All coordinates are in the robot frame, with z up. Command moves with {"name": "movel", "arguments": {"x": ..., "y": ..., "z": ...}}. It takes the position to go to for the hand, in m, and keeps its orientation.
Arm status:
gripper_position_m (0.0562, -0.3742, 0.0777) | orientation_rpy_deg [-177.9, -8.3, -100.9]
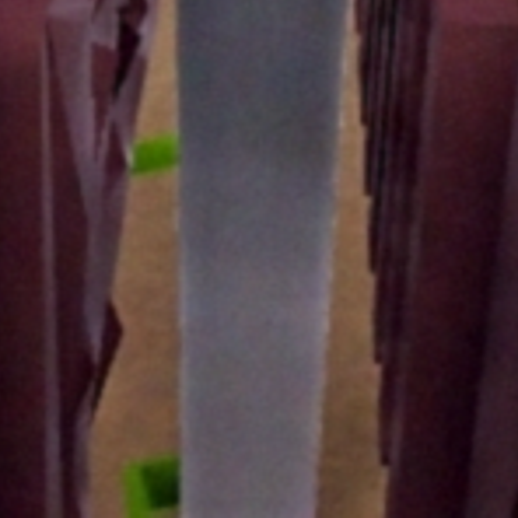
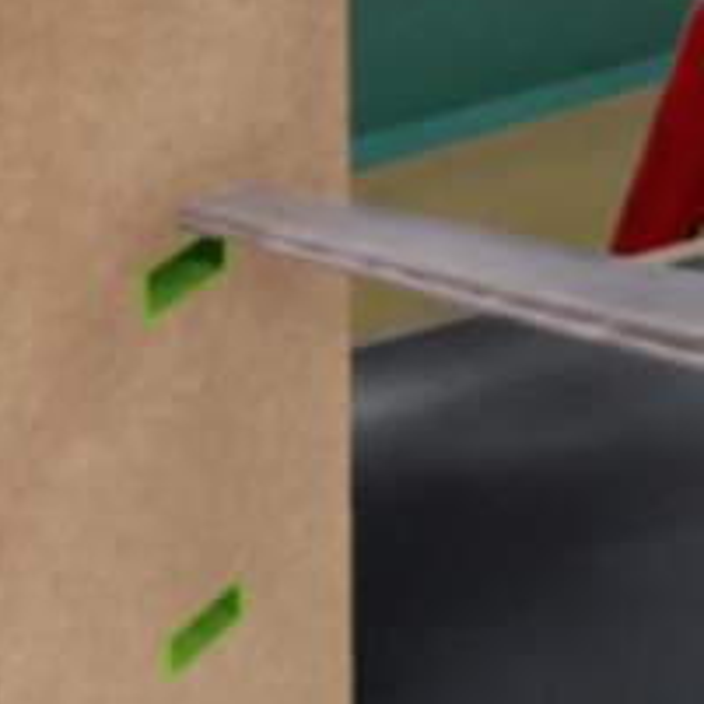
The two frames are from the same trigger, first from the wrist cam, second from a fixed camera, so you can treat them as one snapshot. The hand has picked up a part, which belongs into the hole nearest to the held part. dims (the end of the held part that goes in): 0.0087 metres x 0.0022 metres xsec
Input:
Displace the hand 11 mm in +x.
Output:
{"name": "movel", "arguments": {"x": 0.0672, "y": -0.3742, "z": 0.0777}}
